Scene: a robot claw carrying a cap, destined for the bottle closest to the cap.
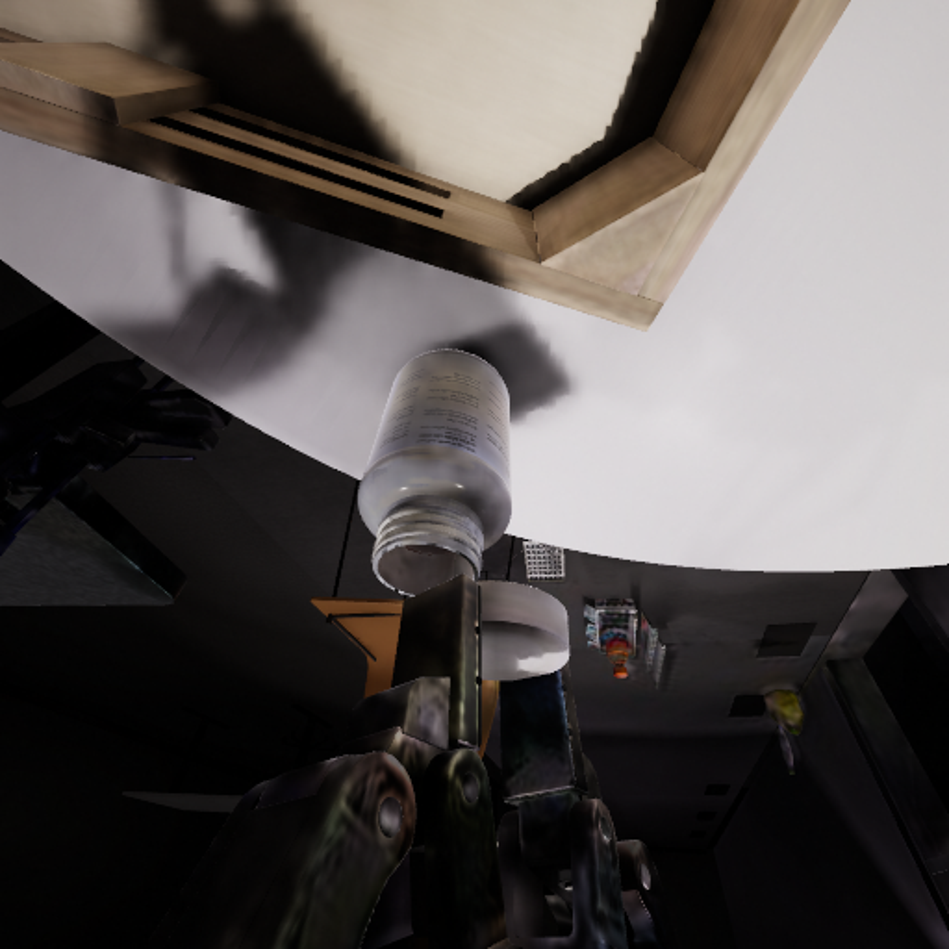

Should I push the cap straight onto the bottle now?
Not yet. Shift the cap 22.5 mm left and 5.9 mm away from the camera. Then slide it straight on.
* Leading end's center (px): (496, 617)
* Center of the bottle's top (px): (425, 572)
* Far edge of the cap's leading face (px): (490, 645)
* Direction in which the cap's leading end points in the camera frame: [0.06, -0.71, 0.70]
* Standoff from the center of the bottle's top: 16.2 mm
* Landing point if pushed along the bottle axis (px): (497, 568)
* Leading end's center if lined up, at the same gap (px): (418, 620)
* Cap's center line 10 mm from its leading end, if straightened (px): (495, 651)
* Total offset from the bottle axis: 23.2 mm
